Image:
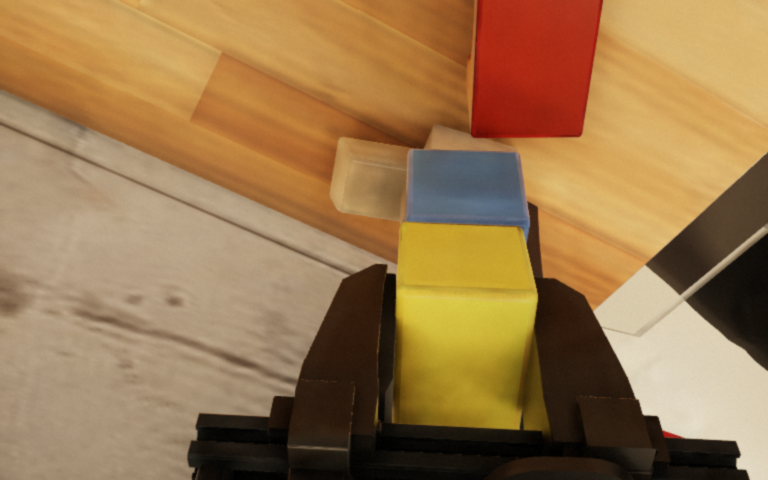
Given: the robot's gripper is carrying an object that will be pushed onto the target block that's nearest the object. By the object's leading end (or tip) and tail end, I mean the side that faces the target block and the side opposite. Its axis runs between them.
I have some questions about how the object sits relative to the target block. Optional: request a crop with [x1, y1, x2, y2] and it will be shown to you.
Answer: [300, 110, 670, 480]
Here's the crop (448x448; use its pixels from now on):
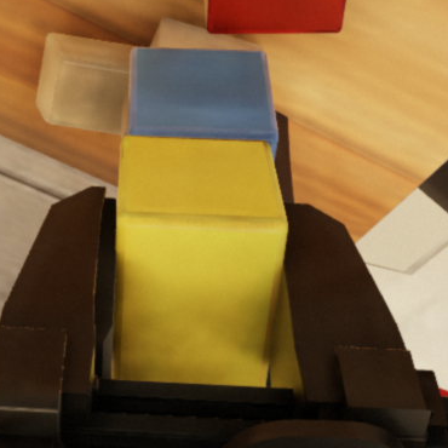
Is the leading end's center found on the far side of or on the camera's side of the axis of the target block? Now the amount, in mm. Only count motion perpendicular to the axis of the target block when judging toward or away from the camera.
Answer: 0 mm
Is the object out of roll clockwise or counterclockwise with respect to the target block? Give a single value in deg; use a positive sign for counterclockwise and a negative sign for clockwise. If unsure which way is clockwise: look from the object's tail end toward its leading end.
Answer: 1
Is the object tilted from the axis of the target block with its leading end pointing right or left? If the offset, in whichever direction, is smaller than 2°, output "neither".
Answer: neither
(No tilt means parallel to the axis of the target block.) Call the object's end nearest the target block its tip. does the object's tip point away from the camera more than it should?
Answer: yes
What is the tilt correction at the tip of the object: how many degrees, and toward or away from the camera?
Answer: 11° toward the camera
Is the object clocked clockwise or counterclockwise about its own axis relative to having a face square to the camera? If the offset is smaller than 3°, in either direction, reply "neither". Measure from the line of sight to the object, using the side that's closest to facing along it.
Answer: Clockwise
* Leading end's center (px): (185, 263)
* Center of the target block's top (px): (192, 244)
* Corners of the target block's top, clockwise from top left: (129, 130), (282, 136), (244, 337), (118, 332)
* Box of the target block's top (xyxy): [118, 130, 282, 337]
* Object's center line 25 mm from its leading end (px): (189, 346)
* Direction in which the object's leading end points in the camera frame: [0.04, -0.51, 0.86]
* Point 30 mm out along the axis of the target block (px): (198, 362)
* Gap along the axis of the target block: 5 mm
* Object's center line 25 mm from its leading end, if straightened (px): (189, 363)
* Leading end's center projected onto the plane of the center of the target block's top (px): (184, 243)
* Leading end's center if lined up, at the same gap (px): (193, 263)
